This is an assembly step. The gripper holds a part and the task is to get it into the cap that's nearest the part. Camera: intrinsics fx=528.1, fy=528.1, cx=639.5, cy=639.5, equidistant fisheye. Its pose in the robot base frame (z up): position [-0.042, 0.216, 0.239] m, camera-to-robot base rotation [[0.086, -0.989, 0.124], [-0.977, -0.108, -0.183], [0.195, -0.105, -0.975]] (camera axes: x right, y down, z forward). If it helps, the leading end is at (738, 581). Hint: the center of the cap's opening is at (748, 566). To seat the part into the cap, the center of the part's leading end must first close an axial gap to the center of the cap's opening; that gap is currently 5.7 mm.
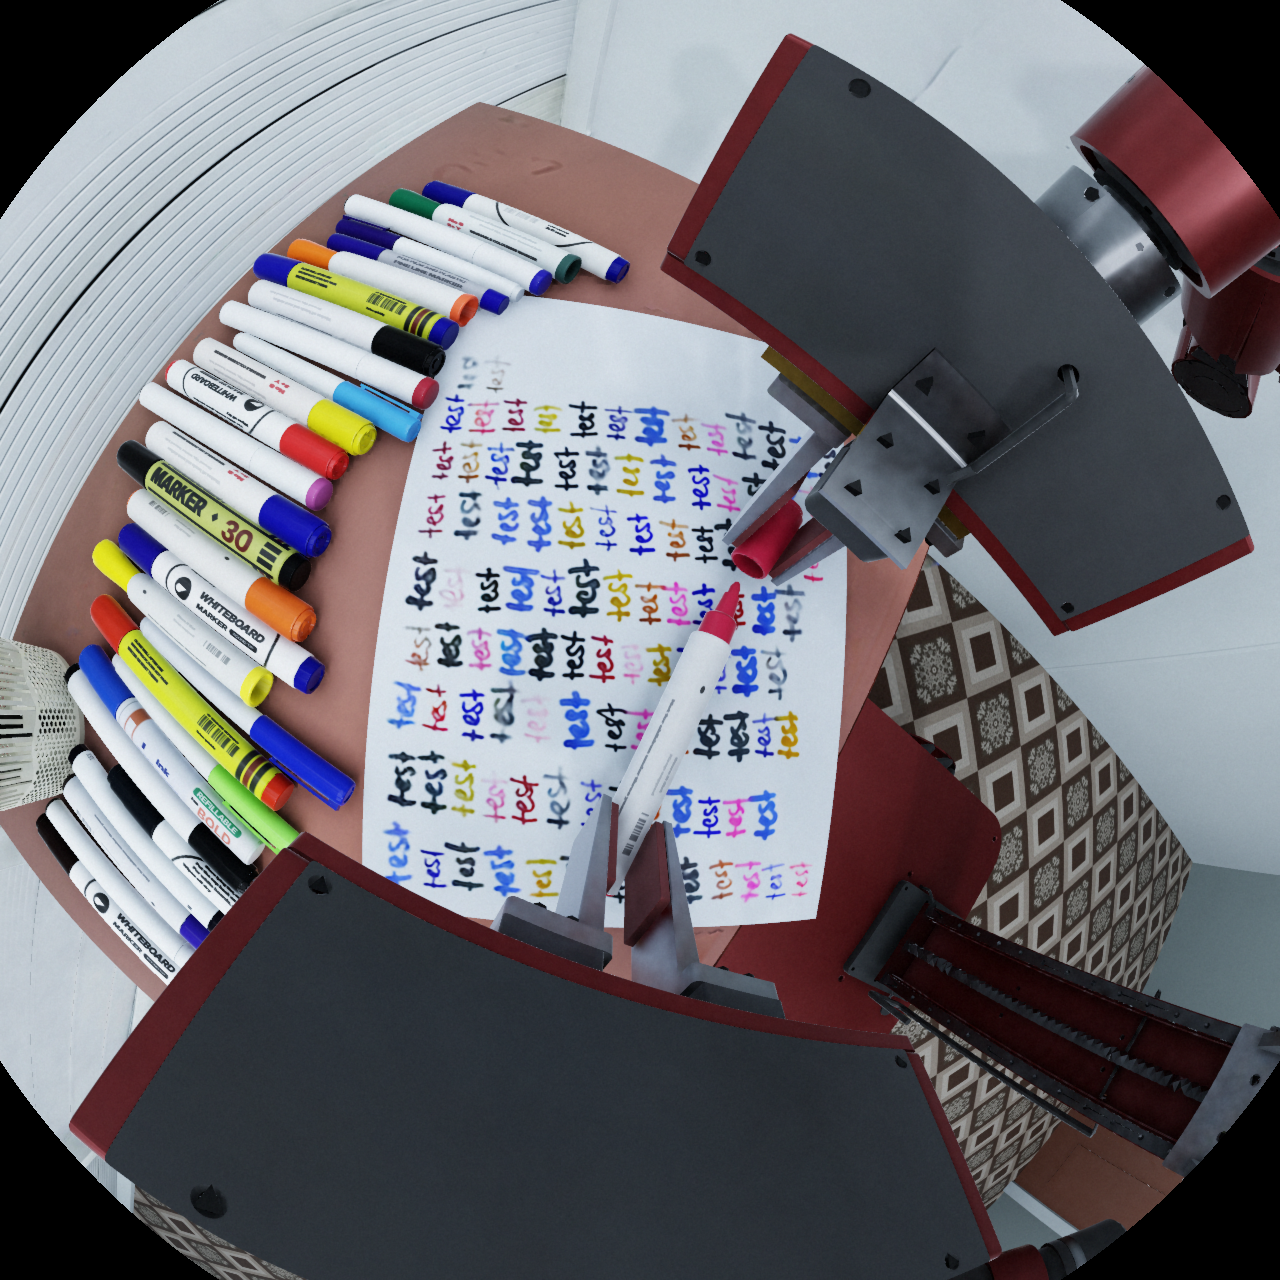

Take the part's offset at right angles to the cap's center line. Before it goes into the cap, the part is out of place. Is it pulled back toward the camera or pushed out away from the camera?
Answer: Pushed out
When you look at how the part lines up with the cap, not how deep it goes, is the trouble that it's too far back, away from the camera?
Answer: Yes
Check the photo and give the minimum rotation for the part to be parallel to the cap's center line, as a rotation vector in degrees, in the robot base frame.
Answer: [-1, -2, -10]
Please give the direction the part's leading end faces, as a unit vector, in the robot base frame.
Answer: [0.93, -0.37, -0.04]
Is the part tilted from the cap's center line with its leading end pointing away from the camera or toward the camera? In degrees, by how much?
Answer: 1 degree away
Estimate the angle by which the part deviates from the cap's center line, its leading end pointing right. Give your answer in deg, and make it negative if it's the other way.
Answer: -10
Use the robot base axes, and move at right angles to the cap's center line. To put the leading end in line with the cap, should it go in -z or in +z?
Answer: +z
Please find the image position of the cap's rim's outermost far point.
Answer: (743, 572)
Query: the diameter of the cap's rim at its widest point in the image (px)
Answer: 36
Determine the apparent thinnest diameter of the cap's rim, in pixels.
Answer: 15
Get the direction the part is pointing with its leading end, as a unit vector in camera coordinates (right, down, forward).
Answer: [0.43, -0.88, 0.22]
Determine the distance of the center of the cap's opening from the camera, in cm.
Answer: 20.8 cm
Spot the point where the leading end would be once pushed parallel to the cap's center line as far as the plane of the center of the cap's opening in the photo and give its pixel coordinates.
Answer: (745, 570)
